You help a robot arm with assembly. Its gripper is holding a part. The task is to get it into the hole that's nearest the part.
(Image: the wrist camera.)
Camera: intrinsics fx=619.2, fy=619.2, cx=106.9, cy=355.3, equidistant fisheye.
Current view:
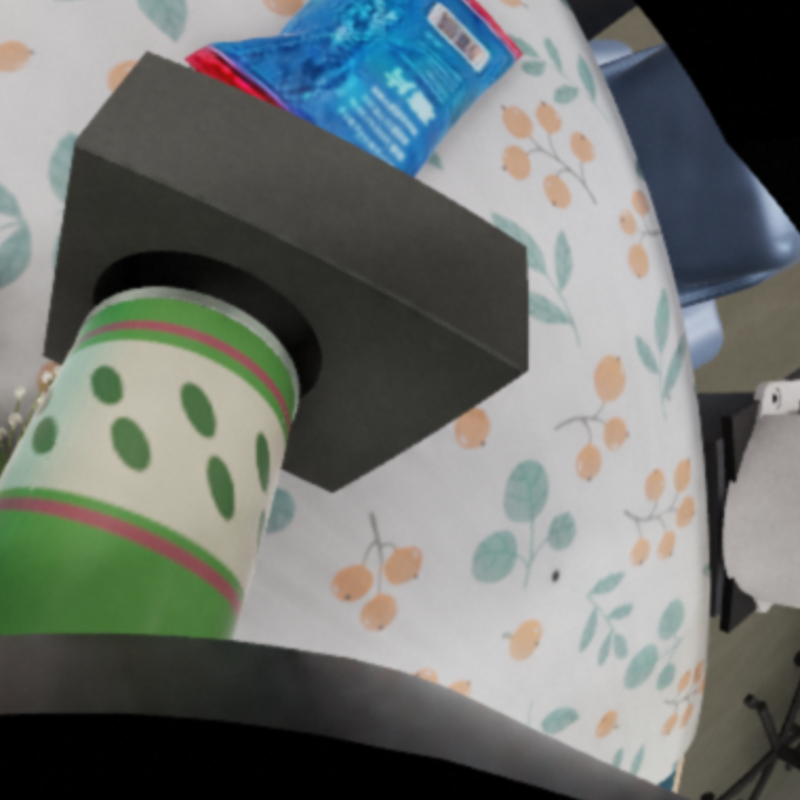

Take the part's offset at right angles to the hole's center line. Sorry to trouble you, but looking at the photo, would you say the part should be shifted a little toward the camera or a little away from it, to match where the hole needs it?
toward
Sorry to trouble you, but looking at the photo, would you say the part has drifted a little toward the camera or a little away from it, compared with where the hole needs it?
away
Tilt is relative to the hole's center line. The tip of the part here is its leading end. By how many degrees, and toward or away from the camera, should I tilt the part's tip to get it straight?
9 degrees, toward the camera.
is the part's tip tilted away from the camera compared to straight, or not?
yes
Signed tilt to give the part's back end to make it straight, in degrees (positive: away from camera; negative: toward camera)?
+9°
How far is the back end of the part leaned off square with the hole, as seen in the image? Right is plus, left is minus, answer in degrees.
2°
